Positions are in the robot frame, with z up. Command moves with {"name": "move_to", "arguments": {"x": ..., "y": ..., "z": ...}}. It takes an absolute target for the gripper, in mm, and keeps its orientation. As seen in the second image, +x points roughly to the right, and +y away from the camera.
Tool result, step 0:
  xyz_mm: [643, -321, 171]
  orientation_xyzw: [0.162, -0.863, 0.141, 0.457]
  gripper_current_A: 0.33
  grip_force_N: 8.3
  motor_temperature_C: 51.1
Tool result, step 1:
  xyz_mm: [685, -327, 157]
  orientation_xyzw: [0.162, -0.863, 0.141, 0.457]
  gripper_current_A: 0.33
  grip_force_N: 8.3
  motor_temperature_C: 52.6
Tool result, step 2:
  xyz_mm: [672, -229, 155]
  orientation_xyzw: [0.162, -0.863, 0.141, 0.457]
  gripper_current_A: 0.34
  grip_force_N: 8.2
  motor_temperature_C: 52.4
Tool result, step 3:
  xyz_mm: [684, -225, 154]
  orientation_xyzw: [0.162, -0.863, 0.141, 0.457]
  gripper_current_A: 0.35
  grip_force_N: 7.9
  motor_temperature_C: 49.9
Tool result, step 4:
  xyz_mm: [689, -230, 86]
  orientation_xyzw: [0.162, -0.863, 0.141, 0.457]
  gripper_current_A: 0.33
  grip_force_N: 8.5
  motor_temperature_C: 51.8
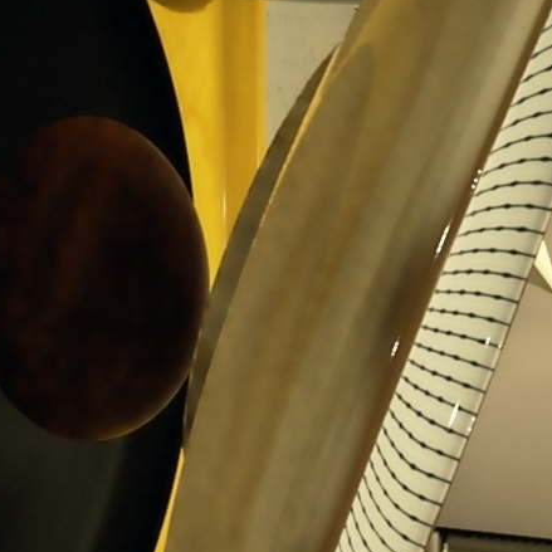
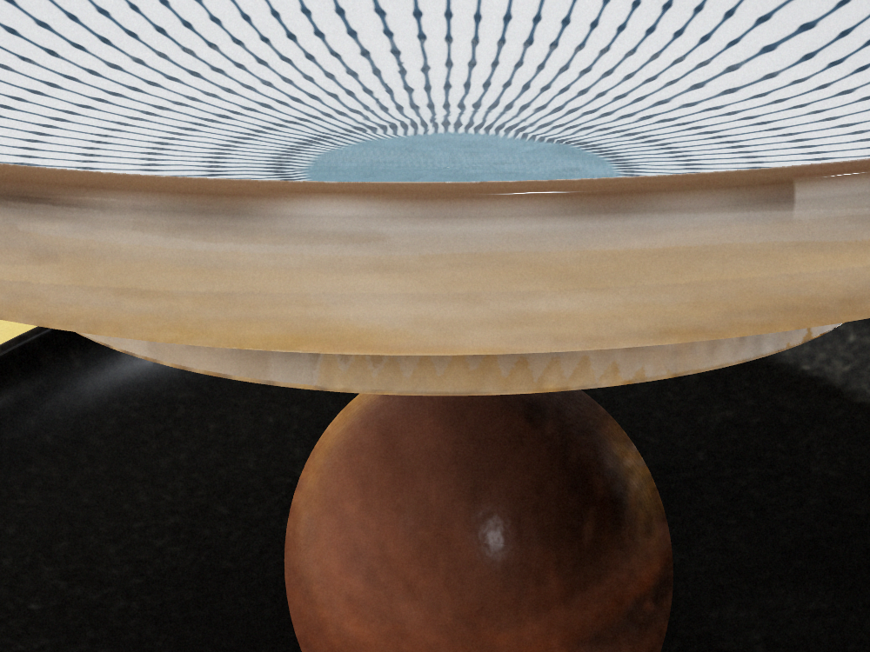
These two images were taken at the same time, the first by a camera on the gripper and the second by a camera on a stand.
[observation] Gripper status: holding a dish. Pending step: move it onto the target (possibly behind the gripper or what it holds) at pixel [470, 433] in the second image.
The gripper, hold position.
{"name": "move_to", "arguments": {"x": 689, "y": -230, "z": 86}}
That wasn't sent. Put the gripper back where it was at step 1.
{"name": "move_to", "arguments": {"x": 685, "y": -327, "z": 157}}
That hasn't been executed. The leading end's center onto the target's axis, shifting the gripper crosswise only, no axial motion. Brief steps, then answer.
Now at [689, -230, 86]
Move by [2, -1, 0]
x: 689 + 2 = 691
y: -230 - 1 = -231
z: 86 + 0 = 86
Answer: {"name": "move_to", "arguments": {"x": 691, "y": -231, "z": 86}}
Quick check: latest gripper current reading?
0.33 A
